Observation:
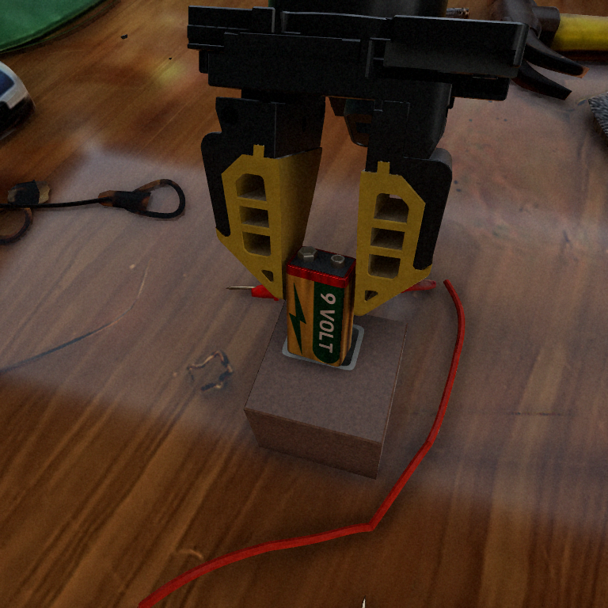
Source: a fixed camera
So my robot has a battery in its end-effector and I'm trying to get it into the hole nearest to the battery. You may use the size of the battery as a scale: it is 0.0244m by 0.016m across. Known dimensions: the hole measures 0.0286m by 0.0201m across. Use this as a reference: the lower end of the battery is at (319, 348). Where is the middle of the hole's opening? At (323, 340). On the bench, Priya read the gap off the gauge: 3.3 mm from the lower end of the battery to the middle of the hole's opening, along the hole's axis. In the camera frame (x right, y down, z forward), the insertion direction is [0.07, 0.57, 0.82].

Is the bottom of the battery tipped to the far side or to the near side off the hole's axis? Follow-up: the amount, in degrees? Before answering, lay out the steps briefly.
Bottom at (319, 348)
30 mm back along its center line: (321, 293)
If it were straight, that would be at (315, 309)
The difference has a component of 17.6 px to the far side
At about 2.11 px/mm, that's 17.6 / 2.11 = 8.3 mm
Its upper end leans asin(8.3 / 30) = 16° that way, so its bottom points to the near side
=> 16° to the near side
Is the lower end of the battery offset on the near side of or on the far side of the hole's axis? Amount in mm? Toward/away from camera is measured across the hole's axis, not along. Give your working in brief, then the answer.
Bottom at (319, 348), hole at (323, 340)
Gap along the axis ≈ 3.3 mm
Pushed straight in, it lands at (319, 352)
Its miss has a component of 11.5 px to the near side
Scale that way ≈ 1.98 px/mm
Offset = 11.5 / 1.98 = 5.8 mm
=> 5.8 mm to the near side
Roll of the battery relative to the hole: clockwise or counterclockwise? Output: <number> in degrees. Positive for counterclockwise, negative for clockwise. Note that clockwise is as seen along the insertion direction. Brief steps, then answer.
Across its bottom, its midline runs from (293, 340) to (345, 356)
Matched to the hole, that would run from (292, 342) to (346, 354)
So it's rolled about 6° clockwise
=> -6
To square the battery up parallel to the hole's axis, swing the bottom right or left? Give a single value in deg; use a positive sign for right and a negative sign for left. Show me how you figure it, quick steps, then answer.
Bottom at (319, 348)
30 mm back along its center line: (321, 293)
If it were straight, that would be at (315, 309)
The difference has a component of 6.5 px right
At about 2.58 px/mm, that's 6.5 / 2.58 = 2.5 mm
Its upper end leans asin(2.5 / 30) = 5° that way, so its bottom points left
=> +5
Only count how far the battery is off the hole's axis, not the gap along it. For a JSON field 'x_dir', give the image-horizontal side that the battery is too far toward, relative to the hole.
left
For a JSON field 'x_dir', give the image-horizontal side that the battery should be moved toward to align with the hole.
right
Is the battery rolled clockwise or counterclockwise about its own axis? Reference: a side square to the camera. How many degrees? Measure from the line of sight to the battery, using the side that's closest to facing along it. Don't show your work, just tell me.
21° clockwise
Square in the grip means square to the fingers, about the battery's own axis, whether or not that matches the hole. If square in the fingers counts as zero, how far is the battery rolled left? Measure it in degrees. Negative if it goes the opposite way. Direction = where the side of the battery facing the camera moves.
+7
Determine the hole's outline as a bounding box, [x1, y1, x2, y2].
[285, 315, 360, 367]
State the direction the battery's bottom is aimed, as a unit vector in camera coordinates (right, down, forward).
[-0.01, 0.78, 0.63]
